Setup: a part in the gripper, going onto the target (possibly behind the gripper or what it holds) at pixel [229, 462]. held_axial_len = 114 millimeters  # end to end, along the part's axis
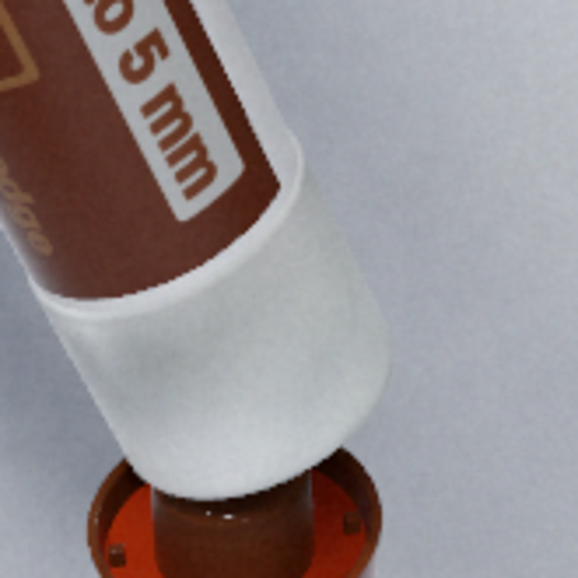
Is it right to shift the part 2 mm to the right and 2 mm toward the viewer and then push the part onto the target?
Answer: Not yet. That move goes the wrong way. Swing the part's upper end 18.9° to the right and 5.1° toward the viewer, pivoting on its lower end. Shift the part 2 mm to the left and 2 mm toward the viewer. Then push it straight on.
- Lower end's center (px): (258,398)
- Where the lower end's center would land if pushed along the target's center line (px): (261,442)
